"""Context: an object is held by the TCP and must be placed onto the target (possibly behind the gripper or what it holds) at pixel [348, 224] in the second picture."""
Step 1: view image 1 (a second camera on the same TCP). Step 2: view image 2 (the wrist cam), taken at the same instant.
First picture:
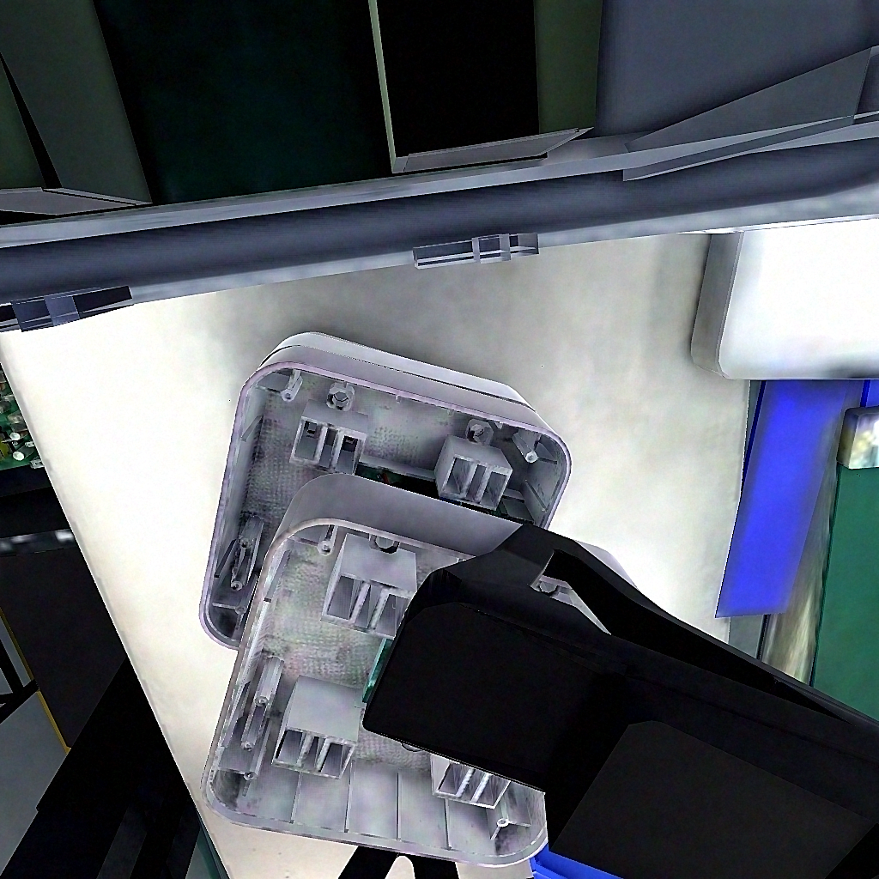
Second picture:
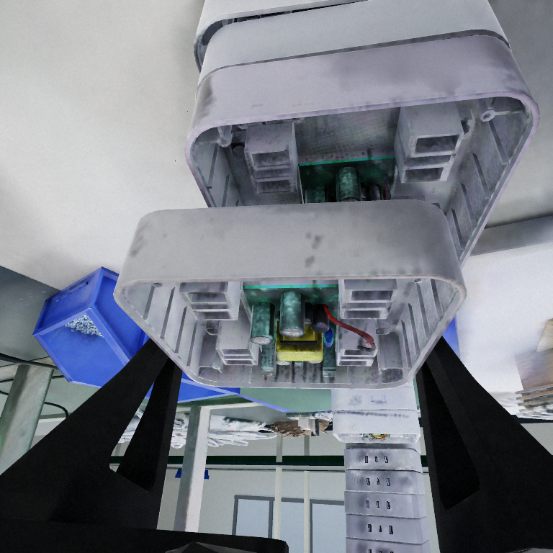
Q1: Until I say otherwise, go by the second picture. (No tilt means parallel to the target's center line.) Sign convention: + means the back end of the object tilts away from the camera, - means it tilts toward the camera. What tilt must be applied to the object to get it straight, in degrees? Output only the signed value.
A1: +2.8
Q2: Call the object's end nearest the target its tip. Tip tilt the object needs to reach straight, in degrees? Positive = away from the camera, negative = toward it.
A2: -2.8°
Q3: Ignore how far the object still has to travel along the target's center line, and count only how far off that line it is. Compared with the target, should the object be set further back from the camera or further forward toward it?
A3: Further forward
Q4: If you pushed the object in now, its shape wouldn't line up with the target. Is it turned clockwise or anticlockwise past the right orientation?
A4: It's turned clockwise past it.
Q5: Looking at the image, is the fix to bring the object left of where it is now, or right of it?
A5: The fix is to bring it right.
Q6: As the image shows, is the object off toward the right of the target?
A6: No
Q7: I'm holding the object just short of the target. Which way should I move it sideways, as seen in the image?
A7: Right.
